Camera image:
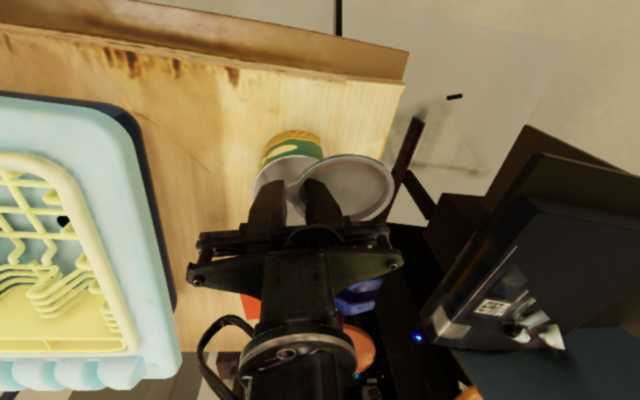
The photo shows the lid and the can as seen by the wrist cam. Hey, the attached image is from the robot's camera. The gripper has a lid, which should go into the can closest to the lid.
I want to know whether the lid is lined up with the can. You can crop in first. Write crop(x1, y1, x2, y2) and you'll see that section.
crop(200, 20, 500, 320)
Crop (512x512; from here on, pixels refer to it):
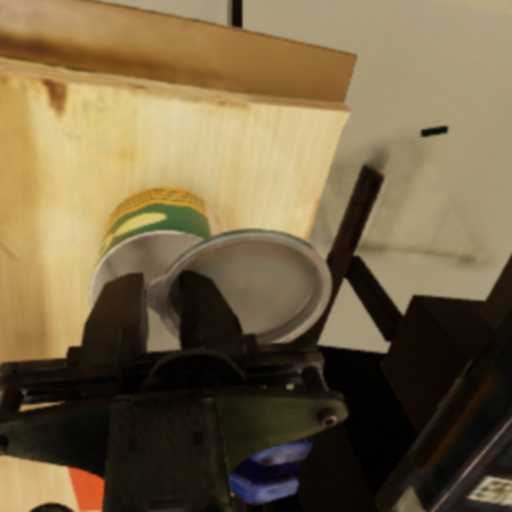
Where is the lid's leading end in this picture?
[241, 286]
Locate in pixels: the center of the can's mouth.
[166, 300]
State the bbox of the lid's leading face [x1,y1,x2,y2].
[168, 227, 315, 334]
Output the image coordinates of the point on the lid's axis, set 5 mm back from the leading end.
[243, 295]
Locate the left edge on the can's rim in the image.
[93, 309]
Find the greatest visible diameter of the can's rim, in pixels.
147
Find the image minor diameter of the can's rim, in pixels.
122
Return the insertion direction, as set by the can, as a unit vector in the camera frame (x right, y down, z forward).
[-0.07, -0.56, 0.83]
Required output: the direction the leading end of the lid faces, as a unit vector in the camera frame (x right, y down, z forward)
[-0.08, -0.73, 0.68]
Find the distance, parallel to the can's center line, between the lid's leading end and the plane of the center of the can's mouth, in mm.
10.7 mm
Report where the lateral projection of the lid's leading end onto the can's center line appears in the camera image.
[166, 314]
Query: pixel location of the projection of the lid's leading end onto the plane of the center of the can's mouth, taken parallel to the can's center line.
[238, 273]
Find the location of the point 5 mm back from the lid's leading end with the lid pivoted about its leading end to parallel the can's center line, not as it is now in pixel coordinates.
[243, 293]
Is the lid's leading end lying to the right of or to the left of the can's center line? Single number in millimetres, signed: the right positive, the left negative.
+31.5
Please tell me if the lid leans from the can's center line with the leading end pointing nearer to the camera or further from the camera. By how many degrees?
13° nearer
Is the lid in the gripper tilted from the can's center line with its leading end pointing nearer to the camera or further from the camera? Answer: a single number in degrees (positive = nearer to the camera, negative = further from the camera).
+13
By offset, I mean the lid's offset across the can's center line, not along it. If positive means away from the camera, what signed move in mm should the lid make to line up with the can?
+8.7 mm
